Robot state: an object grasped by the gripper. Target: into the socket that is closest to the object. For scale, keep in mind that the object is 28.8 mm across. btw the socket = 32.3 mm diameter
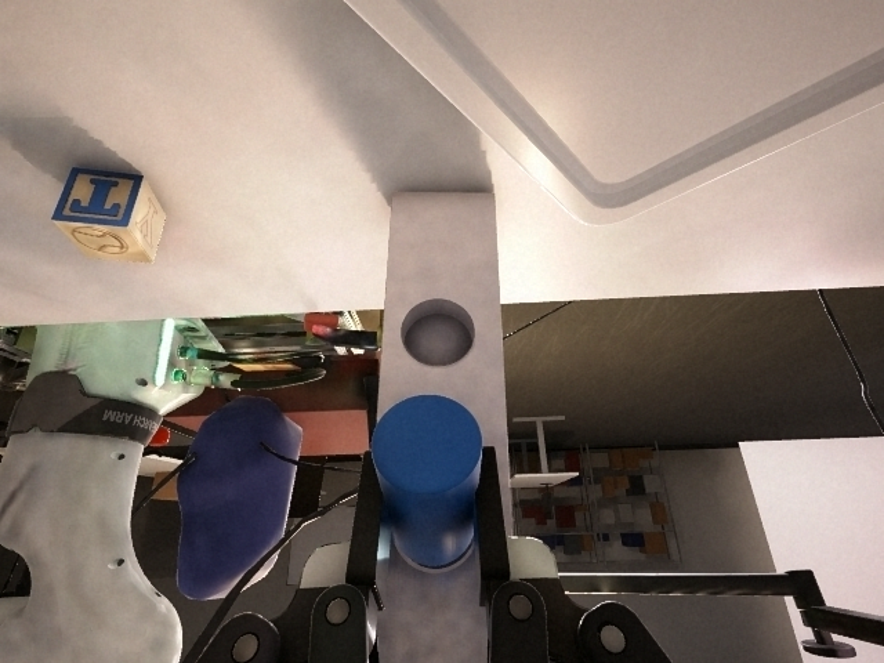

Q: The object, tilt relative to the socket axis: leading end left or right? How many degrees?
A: 1° right
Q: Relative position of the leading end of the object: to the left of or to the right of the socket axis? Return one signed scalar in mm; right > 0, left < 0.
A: 0
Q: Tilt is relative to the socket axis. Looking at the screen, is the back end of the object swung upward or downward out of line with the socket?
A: upward
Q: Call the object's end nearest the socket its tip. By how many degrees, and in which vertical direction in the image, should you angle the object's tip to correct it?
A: 20° up
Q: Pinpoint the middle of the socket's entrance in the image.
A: (435, 522)
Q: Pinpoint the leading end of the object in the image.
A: (433, 522)
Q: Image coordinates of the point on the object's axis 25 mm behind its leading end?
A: (431, 492)
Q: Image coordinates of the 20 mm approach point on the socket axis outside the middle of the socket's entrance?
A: (434, 522)
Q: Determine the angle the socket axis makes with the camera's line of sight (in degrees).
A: 1
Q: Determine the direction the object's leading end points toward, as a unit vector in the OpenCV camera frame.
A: [0.02, 0.69, 0.72]
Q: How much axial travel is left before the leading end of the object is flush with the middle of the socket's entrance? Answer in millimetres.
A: Can't tell exactly from nearly end-on: probably 4 to 23 mm. A side view would help.
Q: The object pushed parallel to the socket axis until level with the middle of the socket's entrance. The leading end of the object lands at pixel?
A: (434, 522)
